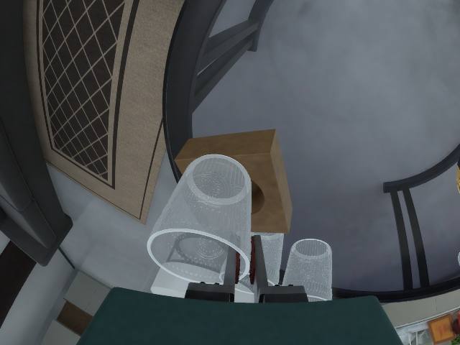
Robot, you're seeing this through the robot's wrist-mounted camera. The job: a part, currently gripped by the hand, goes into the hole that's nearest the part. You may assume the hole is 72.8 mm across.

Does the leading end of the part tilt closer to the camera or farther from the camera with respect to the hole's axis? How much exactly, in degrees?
farther, 8 degrees
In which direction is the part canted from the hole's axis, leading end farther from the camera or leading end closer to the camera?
farther
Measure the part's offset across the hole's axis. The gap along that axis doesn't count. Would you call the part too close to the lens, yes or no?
Yes
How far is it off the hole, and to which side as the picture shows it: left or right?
20.0 mm to the left
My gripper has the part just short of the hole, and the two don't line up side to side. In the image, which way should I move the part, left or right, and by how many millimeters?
Right, 20.0 mm
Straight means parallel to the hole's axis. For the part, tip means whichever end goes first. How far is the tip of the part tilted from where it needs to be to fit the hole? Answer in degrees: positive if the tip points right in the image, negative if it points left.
-7°
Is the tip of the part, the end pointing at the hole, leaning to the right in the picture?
No
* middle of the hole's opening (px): x=232, y=195
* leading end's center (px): x=218, y=179
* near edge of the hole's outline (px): x=241, y=174
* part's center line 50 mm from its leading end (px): x=208, y=216
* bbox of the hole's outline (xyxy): [201, 171, 264, 215]
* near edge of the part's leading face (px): x=226, y=155
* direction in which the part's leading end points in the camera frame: [0.13, -0.62, 0.78]
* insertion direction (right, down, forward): [0.28, -0.67, 0.69]
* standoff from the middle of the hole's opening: 5.0 mm
